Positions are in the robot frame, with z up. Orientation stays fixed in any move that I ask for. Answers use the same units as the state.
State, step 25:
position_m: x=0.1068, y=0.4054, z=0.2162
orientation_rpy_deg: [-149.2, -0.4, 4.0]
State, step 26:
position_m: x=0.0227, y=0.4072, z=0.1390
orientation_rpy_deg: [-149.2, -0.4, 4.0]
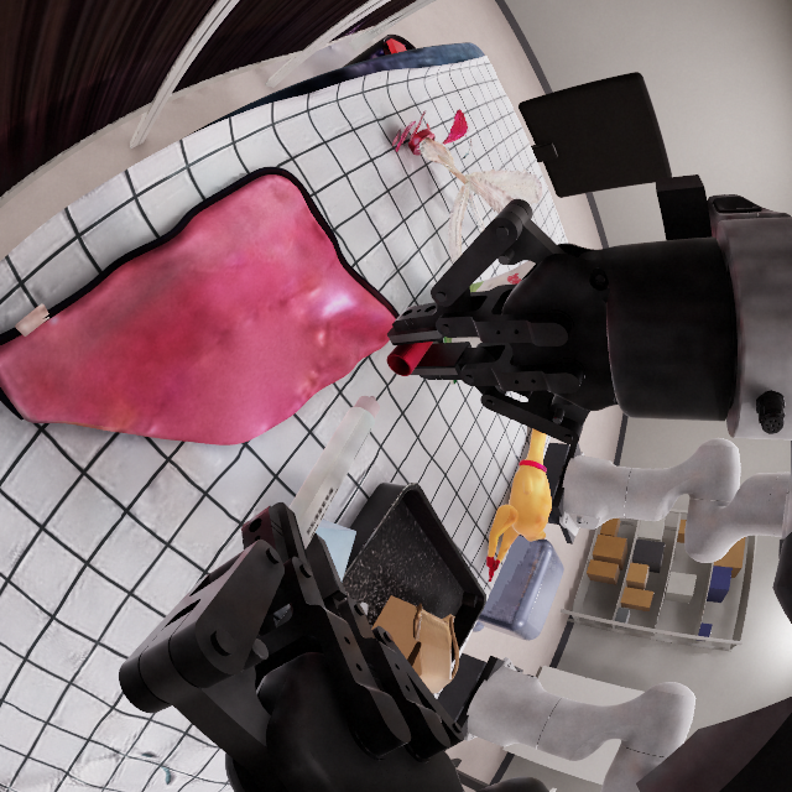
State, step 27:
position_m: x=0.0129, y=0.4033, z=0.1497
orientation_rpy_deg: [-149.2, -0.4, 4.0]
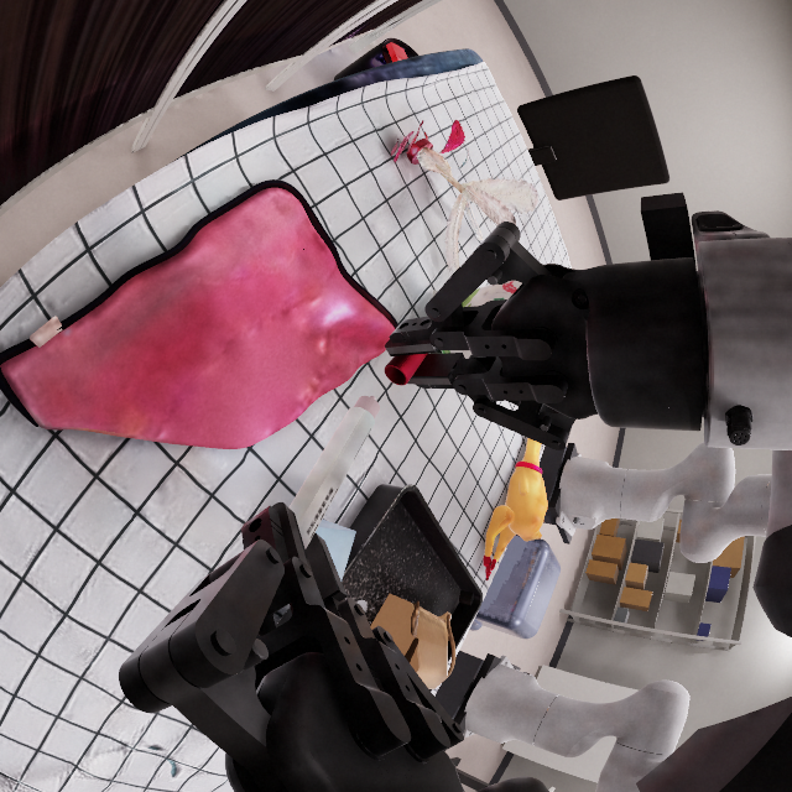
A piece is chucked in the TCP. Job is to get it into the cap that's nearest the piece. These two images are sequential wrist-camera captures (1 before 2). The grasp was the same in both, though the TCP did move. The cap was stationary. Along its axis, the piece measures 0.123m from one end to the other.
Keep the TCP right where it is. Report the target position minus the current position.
x=0.0000, y=0.0000, z=0.0000

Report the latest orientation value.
[-149.2, -0.4, 4.0]
